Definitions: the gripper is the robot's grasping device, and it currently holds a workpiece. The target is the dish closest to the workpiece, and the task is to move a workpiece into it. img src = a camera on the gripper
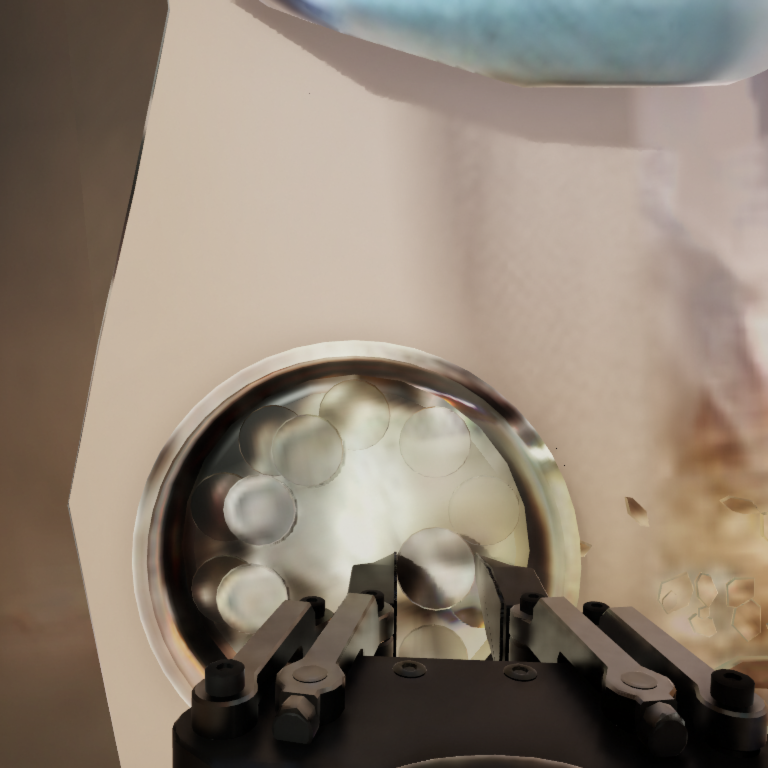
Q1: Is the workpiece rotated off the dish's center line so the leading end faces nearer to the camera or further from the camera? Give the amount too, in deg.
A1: Further, 20°
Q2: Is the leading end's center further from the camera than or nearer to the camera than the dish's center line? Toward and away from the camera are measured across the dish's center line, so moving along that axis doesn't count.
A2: Nearer
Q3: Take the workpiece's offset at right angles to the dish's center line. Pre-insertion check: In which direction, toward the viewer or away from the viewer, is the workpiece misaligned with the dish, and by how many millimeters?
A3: Toward the viewer, 5 mm
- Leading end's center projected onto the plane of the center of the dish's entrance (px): x=433, y=554
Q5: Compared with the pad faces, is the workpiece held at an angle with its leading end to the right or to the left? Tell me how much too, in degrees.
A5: Can't tell exactly from this view: probably between 29° left and 7° right. I'd look again from closer, or from another side.
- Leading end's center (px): x=435, y=568
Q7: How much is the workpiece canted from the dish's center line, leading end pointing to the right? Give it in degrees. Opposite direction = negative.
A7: 0
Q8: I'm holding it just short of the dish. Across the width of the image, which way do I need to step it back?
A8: To the left.
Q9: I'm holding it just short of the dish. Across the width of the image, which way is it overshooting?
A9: To the right.
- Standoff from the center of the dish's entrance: 15 mm
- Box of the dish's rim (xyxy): [148, 356, 565, 766]
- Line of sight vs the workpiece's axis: 4°
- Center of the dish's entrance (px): x=354, y=565
